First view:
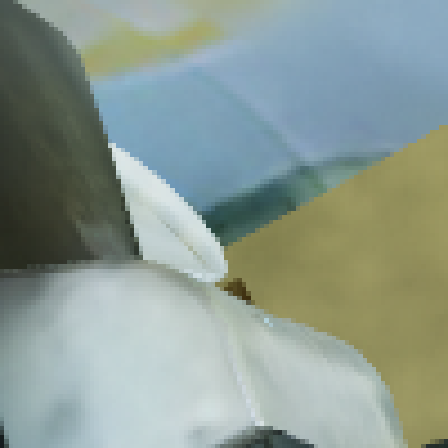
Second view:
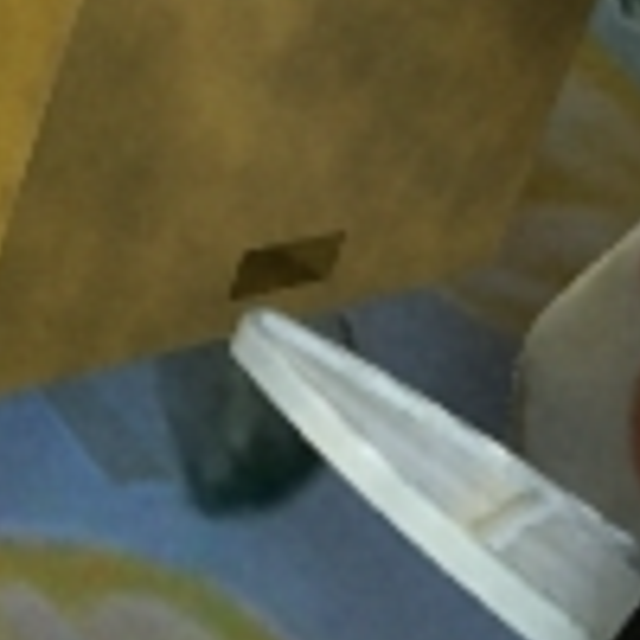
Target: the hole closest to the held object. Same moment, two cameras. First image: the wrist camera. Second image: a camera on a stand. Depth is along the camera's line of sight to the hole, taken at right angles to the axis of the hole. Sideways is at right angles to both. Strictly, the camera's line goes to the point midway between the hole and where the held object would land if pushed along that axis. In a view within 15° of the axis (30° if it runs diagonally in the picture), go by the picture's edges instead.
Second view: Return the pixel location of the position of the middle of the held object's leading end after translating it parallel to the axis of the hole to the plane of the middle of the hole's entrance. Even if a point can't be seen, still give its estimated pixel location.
(236, 318)

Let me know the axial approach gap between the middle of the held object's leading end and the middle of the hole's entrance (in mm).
0.6 mm

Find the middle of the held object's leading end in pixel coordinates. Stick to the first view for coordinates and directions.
(211, 269)

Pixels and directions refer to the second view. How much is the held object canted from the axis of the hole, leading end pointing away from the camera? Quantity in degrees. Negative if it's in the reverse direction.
-5

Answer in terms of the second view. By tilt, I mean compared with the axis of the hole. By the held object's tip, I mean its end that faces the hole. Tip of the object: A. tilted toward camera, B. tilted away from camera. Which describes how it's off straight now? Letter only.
A

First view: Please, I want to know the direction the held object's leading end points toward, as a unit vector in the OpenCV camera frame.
[0.52, 0.40, 0.76]

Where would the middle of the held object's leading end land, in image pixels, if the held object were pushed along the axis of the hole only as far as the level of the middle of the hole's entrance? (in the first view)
(215, 270)

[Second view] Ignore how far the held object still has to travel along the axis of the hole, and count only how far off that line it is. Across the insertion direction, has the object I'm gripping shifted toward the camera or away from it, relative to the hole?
It has shifted toward the camera.

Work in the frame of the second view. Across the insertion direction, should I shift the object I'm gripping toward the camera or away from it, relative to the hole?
I should shift it away from the camera.

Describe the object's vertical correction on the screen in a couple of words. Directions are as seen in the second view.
Move it up

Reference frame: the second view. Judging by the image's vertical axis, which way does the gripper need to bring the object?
Up

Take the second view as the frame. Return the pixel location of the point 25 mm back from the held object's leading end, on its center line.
(551, 565)

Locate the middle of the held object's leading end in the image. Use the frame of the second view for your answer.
(243, 323)

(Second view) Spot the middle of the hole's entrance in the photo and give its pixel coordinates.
(288, 265)

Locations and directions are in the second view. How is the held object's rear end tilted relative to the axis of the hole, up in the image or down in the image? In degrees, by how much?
Down, 2°

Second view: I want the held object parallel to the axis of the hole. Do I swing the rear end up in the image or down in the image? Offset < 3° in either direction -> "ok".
ok

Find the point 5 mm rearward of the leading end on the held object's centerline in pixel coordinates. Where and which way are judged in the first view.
(176, 253)

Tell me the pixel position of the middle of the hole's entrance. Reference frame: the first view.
(189, 329)

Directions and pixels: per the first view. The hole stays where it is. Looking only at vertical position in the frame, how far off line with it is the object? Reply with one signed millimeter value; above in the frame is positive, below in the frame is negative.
+5.1 mm

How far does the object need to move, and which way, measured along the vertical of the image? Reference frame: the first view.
5.1 mm toward the bottom

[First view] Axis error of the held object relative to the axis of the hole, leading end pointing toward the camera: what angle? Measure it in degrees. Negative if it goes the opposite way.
6
